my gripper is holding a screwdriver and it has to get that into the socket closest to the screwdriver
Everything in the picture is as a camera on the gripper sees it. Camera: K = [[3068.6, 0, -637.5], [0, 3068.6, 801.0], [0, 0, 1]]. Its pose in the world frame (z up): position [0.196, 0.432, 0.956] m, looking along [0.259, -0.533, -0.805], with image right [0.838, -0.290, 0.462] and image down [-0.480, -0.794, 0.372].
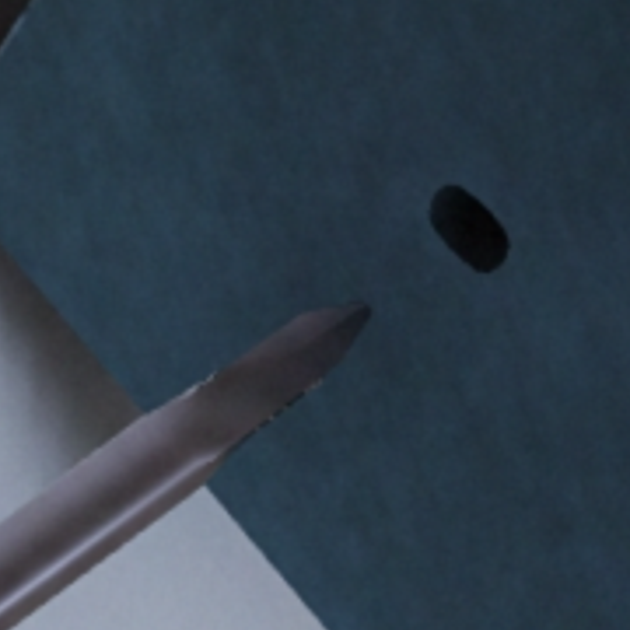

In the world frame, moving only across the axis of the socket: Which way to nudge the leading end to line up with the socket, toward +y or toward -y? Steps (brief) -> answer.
Move toward the bottom of the picture ≈ 0.1 mm, along [0.12, -0.76, 0.64]
Move further from the camera ≈ 4.1 mm, along [0.10, -0.63, -0.77]
y: 0.1 × -0.76 + 4.1 × -0.63 = -2.7 mm
So: -y
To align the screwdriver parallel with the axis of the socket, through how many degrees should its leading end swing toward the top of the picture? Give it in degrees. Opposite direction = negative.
2
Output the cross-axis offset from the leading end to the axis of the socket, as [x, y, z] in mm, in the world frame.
[0.4, -2.7, -3.1]
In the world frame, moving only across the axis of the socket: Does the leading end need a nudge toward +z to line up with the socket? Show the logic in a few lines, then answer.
Move toward the bottom of the picture ≈ 0.1 mm, along [0.12, -0.76, 0.64]
Move further from the camera ≈ 4.1 mm, along [0.10, -0.63, -0.77]
z: 0.1 × 0.64 + 4.1 × -0.77 = -3.1 mm
So: No
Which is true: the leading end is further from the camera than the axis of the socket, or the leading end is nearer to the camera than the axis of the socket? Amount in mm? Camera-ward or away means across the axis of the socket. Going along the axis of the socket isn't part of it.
4.1 mm nearer
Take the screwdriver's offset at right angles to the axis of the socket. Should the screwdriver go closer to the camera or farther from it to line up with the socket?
Farther
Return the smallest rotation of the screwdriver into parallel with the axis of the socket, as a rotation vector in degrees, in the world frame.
[0, 2, 0]
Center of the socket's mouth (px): (468, 229)
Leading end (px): (365, 307)
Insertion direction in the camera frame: [0.78, -0.60, 0.17]
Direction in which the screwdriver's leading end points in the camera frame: [0.80, -0.58, 0.14]
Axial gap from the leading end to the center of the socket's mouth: 10.2 mm
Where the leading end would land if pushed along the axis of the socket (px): (500, 201)
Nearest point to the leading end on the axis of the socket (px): (336, 332)
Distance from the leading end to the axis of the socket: 4.1 mm
